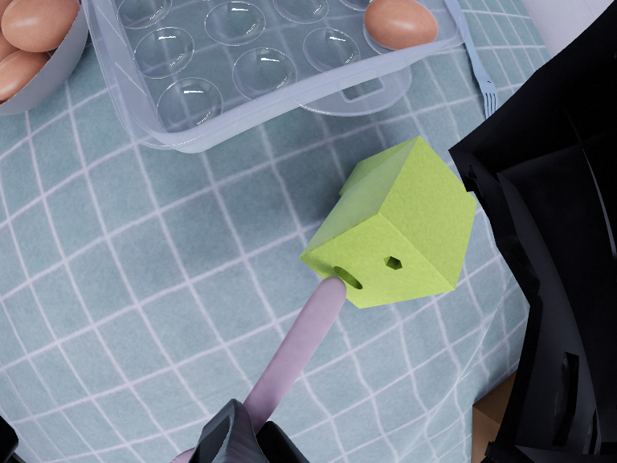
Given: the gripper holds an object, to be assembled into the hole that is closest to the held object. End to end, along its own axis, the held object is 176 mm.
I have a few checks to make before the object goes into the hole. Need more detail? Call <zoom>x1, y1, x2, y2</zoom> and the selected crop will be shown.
<zoom>230, 210, 410, 390</zoom>
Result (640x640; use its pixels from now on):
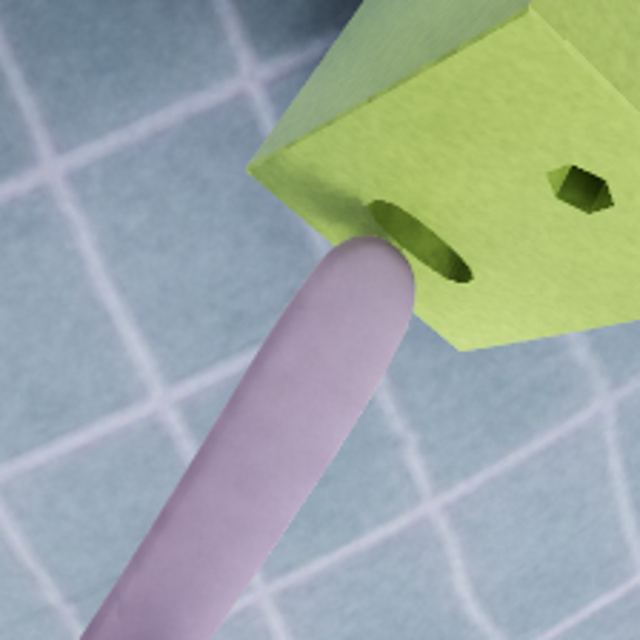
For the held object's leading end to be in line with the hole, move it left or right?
right
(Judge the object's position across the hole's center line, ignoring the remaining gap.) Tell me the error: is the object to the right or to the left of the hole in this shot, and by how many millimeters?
To the left, 3 millimeters
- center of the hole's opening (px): (421, 242)
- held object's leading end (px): (392, 246)
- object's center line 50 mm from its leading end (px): (193, 555)
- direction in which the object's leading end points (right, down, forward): [0.52, -0.69, 0.50]
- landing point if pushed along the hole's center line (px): (401, 232)
